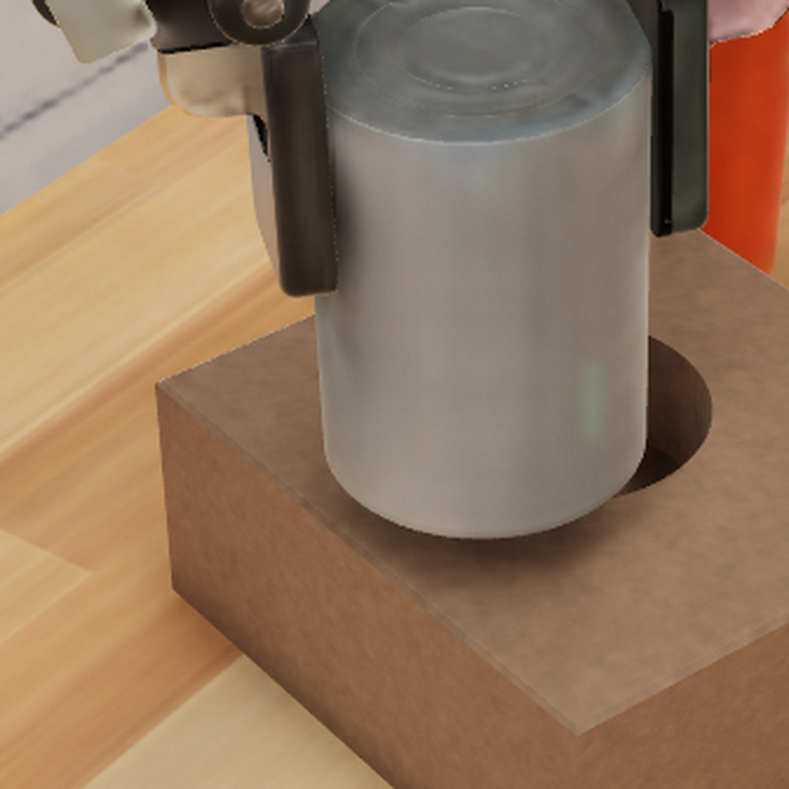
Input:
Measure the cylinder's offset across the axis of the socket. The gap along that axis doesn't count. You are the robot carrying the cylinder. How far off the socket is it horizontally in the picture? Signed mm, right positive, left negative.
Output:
-10 mm
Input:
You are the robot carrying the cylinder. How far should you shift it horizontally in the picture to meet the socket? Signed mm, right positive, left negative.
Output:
+10 mm
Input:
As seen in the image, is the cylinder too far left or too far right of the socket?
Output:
Too far left
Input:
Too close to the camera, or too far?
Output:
Too close.
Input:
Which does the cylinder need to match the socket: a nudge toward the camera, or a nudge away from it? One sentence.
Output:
It needs a nudge away from the camera.
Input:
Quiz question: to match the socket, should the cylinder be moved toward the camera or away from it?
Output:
Away from it
